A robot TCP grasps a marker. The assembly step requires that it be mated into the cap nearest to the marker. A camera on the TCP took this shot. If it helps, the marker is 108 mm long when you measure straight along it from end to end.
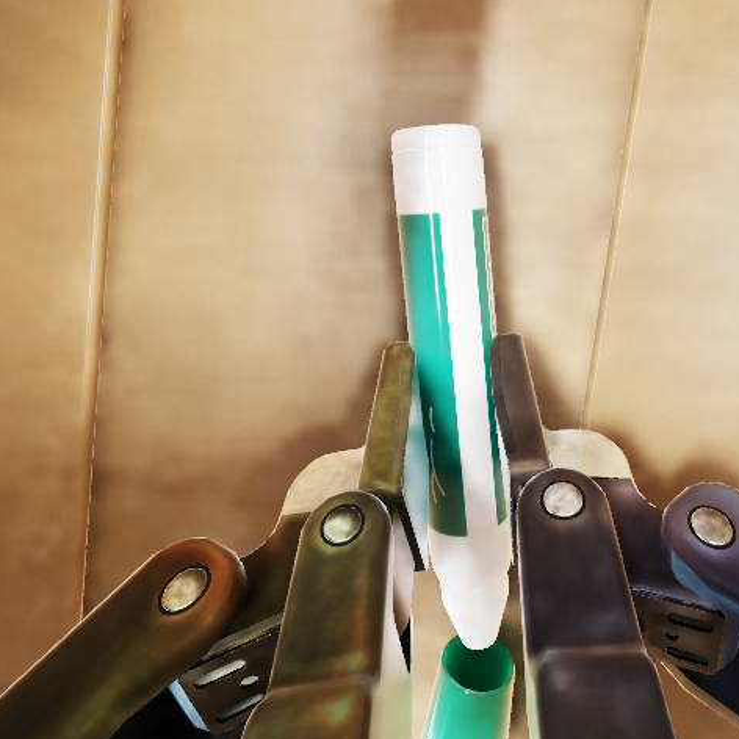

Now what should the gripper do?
Tilt the marker's rear end 14 degrees right and 2 degrees to the far side, pivoting on its leading end. Move the marker 0.7 mm right and 1.5 mm to the near side. Then guide it straight in.
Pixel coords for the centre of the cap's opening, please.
[477, 661]
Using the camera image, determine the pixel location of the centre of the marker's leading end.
[479, 634]
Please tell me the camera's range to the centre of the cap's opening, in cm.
14.7 cm
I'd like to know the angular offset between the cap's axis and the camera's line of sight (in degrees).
48 degrees
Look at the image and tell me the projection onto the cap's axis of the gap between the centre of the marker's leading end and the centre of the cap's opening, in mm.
4.8 mm
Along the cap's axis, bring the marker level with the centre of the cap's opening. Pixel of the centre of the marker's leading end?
[475, 654]
